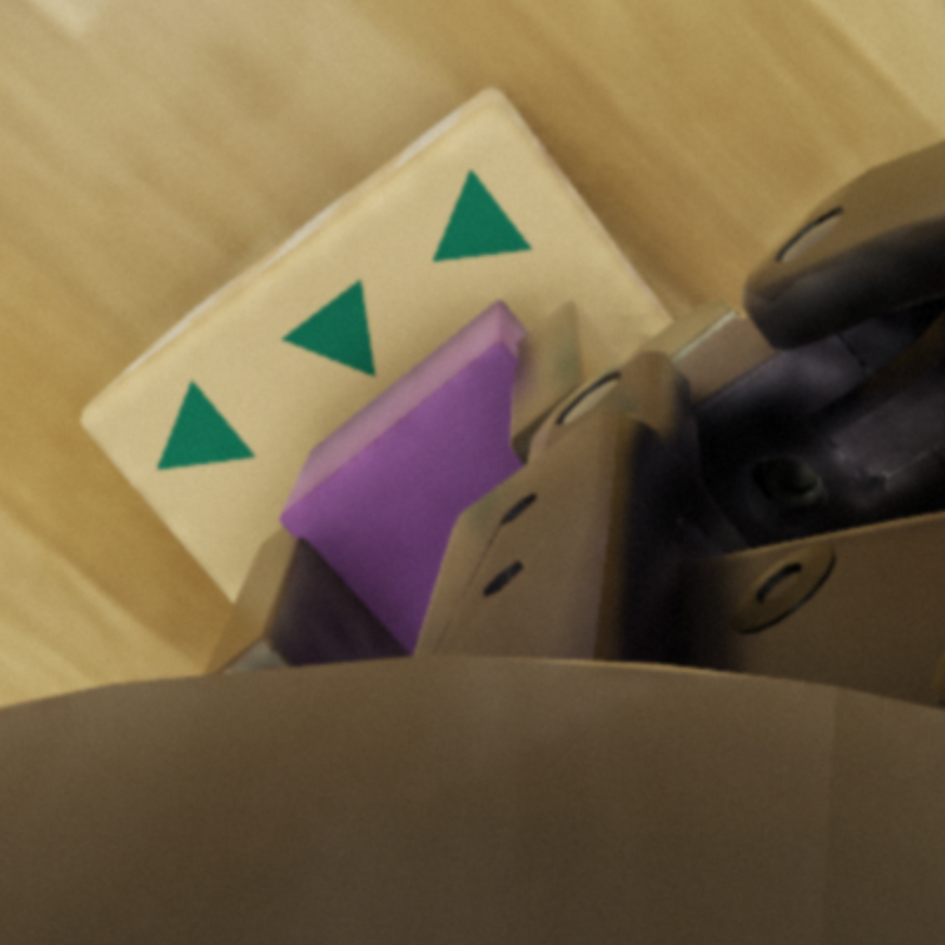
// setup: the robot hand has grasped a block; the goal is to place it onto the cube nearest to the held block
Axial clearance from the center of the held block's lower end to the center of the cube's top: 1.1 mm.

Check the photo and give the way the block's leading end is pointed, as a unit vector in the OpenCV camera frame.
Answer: [-0.07, -0.20, 0.98]
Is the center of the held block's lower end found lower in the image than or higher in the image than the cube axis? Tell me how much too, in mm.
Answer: Lower, 0.1 mm
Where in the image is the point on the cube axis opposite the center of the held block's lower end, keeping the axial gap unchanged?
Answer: (446, 468)
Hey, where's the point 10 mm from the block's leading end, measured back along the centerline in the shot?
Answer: (483, 495)
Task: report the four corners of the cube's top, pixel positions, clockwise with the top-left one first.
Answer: (71, 419), (495, 97), (805, 510), (401, 806)
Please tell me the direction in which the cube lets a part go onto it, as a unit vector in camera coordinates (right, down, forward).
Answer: [-0.08, -0.20, 0.98]
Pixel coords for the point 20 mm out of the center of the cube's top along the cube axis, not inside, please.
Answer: (441, 519)
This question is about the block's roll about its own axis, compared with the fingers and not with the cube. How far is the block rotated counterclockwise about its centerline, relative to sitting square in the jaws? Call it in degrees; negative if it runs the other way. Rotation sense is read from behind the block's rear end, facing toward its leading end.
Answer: 0
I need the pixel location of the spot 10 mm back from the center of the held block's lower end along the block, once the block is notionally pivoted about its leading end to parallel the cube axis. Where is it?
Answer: (484, 494)
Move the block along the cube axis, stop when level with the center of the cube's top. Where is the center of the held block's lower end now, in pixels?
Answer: (484, 466)
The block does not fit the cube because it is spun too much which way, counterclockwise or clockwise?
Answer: counterclockwise
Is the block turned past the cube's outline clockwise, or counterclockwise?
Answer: counterclockwise
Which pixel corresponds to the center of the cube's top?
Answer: (446, 466)
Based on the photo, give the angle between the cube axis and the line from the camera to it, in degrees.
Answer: 14 degrees
